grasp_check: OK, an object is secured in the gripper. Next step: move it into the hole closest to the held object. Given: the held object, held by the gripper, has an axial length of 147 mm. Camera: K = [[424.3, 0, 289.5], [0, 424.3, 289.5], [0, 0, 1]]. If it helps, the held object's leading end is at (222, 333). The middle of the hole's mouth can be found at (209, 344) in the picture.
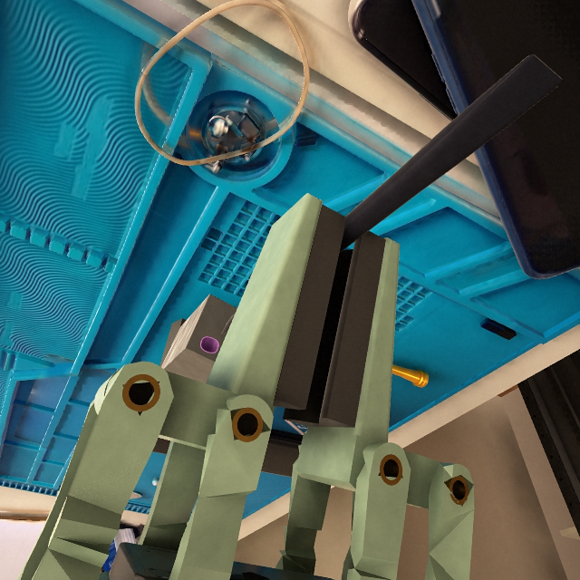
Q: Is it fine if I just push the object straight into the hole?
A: No. Move the object 5 mm right and 5 mm up in the image. Then push it straight in.
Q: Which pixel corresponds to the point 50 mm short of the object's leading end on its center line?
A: (274, 291)
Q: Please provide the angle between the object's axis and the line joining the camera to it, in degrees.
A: 27°
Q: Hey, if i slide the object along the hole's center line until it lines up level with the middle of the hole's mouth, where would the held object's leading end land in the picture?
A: (199, 353)
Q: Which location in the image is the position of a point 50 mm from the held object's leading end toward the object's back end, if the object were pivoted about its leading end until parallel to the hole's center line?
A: (275, 288)
